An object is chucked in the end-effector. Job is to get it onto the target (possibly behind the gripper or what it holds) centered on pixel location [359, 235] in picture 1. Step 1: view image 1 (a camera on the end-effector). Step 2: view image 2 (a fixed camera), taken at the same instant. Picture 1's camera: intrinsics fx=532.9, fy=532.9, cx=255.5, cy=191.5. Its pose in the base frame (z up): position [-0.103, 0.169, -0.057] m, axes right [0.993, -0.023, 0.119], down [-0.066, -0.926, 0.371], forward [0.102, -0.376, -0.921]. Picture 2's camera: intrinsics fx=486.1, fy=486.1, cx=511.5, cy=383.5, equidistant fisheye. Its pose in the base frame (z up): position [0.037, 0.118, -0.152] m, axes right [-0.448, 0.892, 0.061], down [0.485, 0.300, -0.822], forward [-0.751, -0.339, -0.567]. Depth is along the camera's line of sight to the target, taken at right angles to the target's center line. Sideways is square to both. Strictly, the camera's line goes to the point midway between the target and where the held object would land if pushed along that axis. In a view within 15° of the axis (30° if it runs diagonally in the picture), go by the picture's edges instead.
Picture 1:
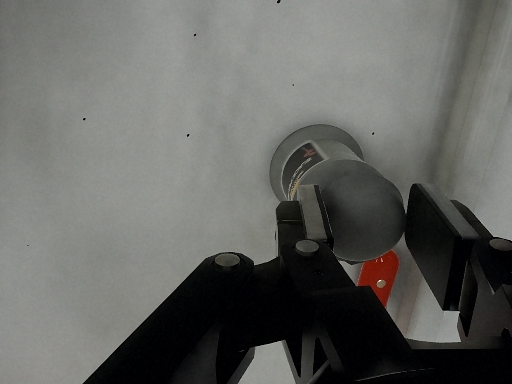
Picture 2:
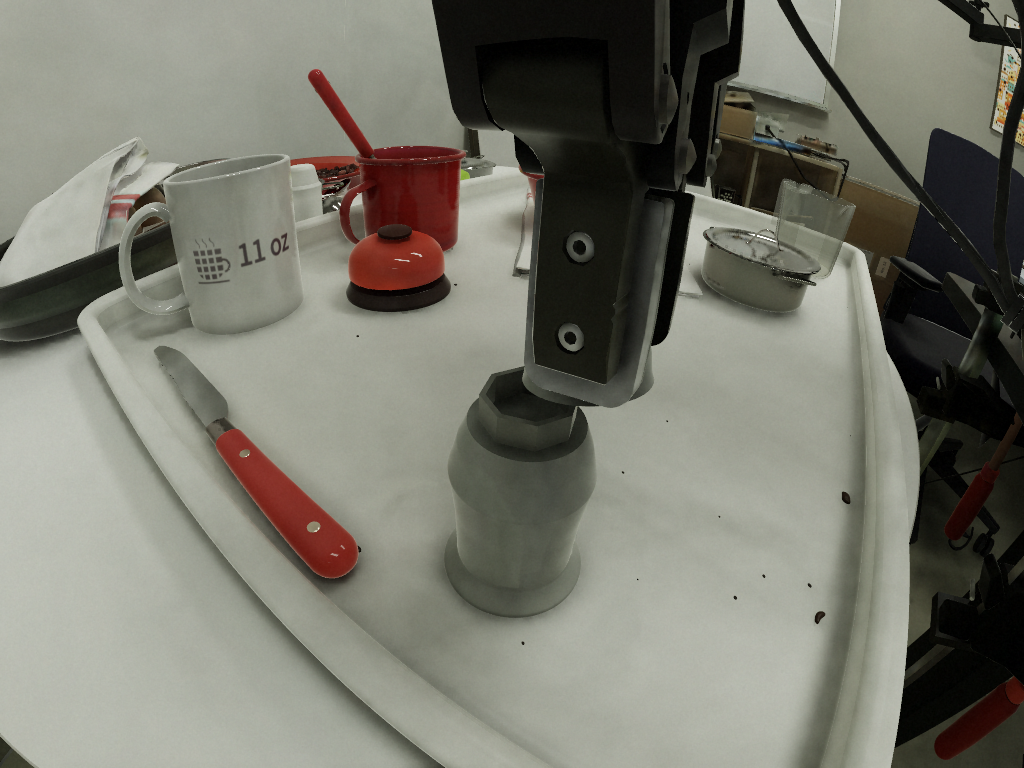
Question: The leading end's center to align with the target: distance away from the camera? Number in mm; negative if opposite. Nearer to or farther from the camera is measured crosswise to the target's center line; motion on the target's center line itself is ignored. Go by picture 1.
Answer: 12.1

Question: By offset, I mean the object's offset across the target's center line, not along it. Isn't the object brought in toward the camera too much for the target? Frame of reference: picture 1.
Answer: Yes

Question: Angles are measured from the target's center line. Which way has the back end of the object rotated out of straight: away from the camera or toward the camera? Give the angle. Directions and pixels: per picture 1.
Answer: Away from the camera, 5°

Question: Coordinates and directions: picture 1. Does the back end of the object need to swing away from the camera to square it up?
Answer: No

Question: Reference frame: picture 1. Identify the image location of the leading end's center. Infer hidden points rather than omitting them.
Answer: (357, 212)

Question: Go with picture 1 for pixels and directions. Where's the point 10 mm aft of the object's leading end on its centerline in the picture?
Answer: (363, 230)

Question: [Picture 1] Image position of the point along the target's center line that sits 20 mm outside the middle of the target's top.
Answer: (378, 263)

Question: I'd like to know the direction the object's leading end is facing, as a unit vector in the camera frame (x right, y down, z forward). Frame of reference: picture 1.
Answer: [-0.02, -0.54, 0.84]

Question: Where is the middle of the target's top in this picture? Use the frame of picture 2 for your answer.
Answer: (530, 393)

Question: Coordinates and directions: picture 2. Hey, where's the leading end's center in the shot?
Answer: (588, 376)

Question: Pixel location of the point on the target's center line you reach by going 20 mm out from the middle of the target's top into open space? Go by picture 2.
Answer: (537, 317)

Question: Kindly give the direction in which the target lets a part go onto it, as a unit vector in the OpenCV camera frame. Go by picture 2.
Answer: [-0.06, 0.82, 0.57]

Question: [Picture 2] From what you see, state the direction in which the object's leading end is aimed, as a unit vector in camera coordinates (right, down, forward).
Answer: [0.05, 0.91, 0.42]

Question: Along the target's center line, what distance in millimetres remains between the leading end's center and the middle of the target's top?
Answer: 7.3 mm

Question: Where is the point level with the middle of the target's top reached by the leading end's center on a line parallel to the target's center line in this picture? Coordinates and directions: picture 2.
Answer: (583, 401)

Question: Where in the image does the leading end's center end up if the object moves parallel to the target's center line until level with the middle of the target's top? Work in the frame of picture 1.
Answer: (351, 203)
